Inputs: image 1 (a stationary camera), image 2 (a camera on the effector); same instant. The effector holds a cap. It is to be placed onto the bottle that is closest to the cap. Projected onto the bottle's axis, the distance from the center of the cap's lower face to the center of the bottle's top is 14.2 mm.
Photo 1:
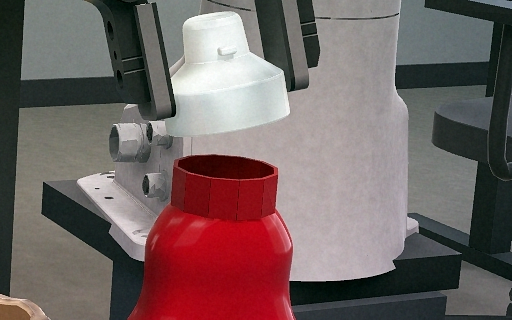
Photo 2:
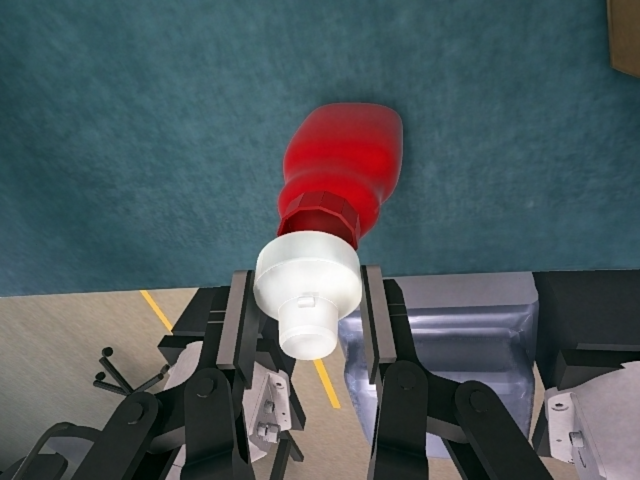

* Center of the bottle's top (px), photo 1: x=225, y=167
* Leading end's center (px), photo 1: x=228, y=123
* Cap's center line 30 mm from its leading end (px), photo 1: x=213, y=34
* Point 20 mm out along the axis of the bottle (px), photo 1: x=230, y=108
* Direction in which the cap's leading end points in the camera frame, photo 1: [0.16, 0.97, 0.17]
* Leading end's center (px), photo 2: x=308, y=267
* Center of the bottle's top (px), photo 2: x=316, y=241
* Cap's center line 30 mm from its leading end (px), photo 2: x=308, y=332
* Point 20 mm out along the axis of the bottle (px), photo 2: x=306, y=271
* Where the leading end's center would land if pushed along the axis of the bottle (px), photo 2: x=315, y=246
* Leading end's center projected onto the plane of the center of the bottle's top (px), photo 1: x=225, y=164
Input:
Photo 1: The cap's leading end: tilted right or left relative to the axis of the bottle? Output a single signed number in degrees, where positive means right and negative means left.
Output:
+13.8
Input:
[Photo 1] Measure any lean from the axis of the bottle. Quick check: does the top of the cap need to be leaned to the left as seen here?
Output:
No.
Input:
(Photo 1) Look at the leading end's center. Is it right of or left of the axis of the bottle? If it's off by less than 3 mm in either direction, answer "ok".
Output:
ok
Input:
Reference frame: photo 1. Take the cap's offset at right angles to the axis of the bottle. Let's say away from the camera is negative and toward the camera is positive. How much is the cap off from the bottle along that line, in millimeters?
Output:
-3.0 mm
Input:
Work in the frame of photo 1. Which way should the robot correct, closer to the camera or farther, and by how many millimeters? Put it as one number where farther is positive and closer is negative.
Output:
-3.0 mm
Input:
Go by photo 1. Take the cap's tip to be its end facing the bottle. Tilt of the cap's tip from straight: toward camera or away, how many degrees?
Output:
Toward, 3.0°
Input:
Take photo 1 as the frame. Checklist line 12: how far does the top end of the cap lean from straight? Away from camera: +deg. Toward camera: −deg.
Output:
3.0°
